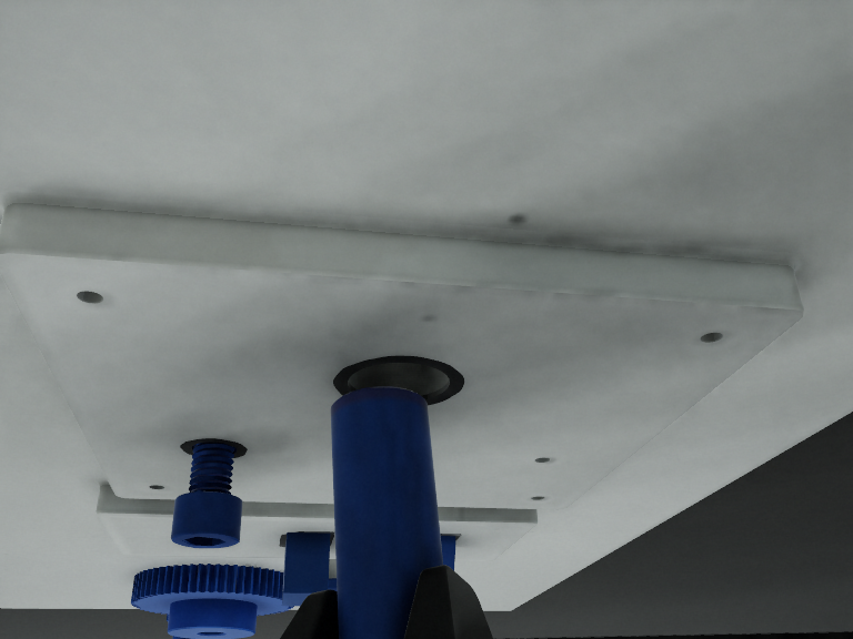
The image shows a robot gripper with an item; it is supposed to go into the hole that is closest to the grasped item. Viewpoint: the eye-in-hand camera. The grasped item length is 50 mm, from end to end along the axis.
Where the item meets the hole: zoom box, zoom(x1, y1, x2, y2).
zoom(140, 219, 560, 639)
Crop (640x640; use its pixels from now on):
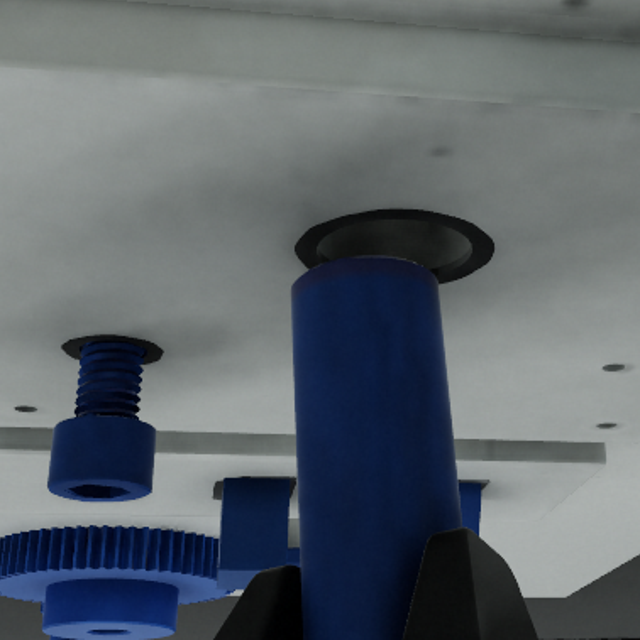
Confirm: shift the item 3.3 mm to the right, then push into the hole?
No. Swing the item's rear end 3° to the left and 3° further from the camera, pivoting on its leading end. Then make that move, and guide it straight in.
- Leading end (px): x=364, y=285
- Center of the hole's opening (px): x=394, y=251
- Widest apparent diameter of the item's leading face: 148 px
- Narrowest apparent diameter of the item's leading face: 62 px
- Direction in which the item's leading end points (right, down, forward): [-0.08, -0.86, 0.51]
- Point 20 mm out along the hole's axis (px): x=396, y=429
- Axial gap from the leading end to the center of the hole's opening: 4.0 mm
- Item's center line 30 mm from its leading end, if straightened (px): x=363, y=571
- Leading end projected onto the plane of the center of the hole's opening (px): x=364, y=251
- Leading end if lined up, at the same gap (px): x=394, y=285
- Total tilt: 5°
